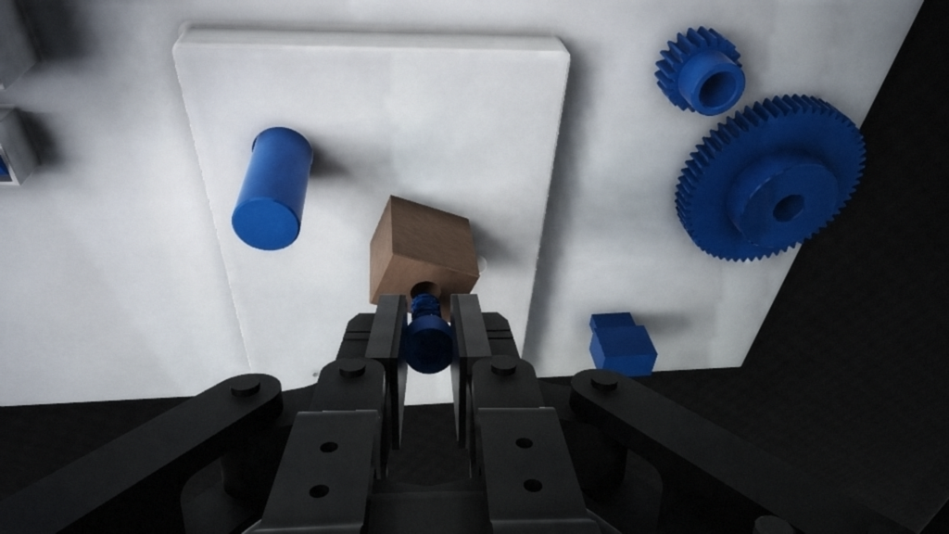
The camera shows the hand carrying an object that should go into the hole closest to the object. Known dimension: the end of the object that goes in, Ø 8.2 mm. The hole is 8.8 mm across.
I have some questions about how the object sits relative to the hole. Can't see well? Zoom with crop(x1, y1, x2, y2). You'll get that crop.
crop(320, 270, 510, 460)
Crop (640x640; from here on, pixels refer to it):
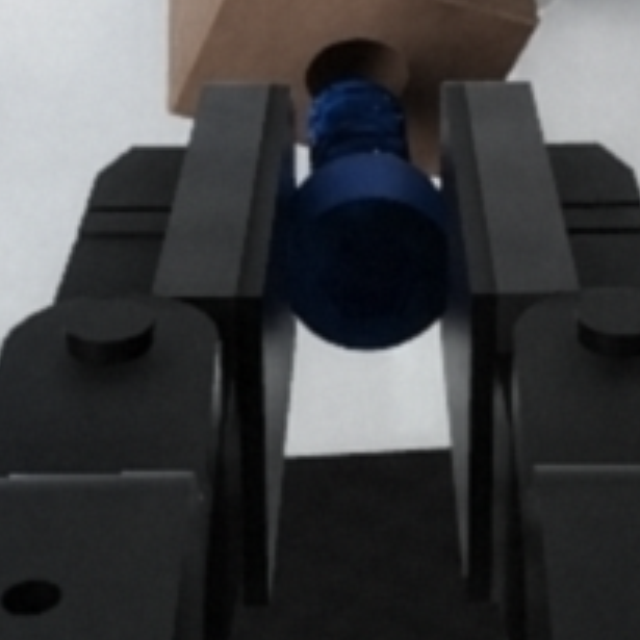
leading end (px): [356, 121]
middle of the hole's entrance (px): [356, 77]
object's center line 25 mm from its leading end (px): [368, 256]
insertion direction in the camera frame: [-0.12, -0.63, 0.77]
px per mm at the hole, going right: 11.6
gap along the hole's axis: 3.8 mm
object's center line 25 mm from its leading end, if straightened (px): [376, 344]
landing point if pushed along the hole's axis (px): [353, 92]

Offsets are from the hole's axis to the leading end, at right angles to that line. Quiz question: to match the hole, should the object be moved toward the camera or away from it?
Toward it

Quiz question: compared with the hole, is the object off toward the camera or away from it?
Away from it

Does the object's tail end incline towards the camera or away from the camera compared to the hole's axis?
towards
